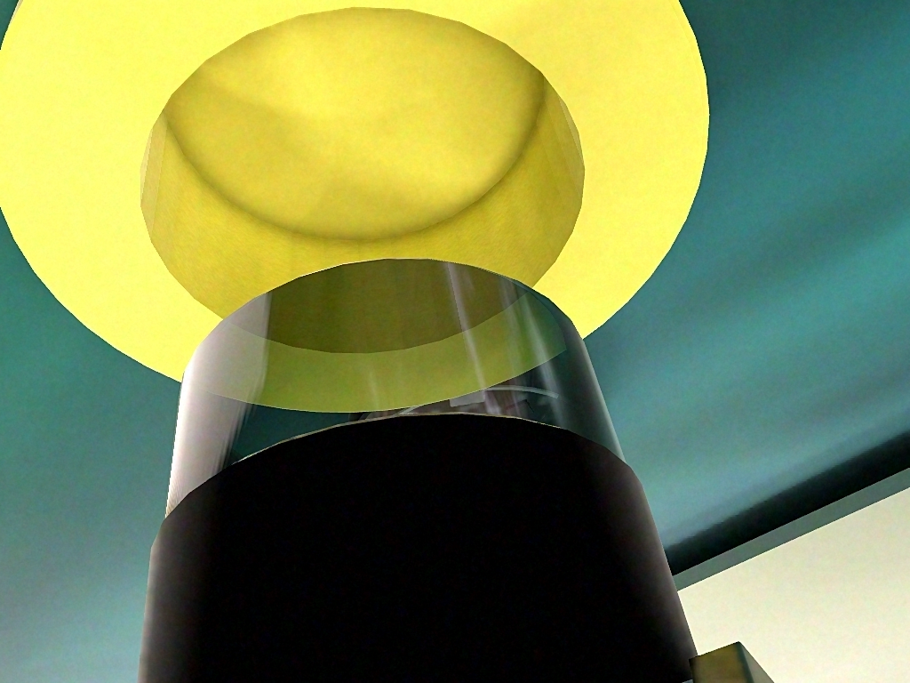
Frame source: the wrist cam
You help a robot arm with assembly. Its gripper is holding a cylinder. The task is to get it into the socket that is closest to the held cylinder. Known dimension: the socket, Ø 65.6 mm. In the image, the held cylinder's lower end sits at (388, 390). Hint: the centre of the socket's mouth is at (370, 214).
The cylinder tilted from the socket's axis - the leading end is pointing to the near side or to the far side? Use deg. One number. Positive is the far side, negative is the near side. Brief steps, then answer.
If it were straight, the cylinder would be seen about 53° from end-on
It's seen about 53° from end-on
Its rear end leans 53 - 53 = 0°
Answer: 0

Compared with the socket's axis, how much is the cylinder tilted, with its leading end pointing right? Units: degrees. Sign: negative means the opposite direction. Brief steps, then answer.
Leading end at (388, 390)
30 mm back along its center line: (409, 580)
If it were straight, that would be at (409, 581)
The difference has a component of 0.9 px right
At about 8.01 px/mm, that's 0.9 / 8.01 = 0.1 mm
Its rear end leans asin(0.1 / 30) = 0° that way
Answer: 0

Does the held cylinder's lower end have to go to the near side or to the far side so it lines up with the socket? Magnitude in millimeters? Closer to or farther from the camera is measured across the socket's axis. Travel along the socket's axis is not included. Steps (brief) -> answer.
Leading end at (388, 390), socket at (370, 214)
Gap along the axis ≈ 21.9 mm
Pushed straight in, it lands at (377, 284)
Its miss has a component of 71.0 px to the far side
Scale that way ≈ 4.62 px/mm
Offset = 71.0 / 4.62 = 15.4 mm
Answer: Near side, 15.4 mm
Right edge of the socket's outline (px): (583, 194)
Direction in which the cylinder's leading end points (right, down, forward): [-0.14, -0.75, 0.64]
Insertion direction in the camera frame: [-0.14, -0.76, 0.64]
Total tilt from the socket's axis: 1°
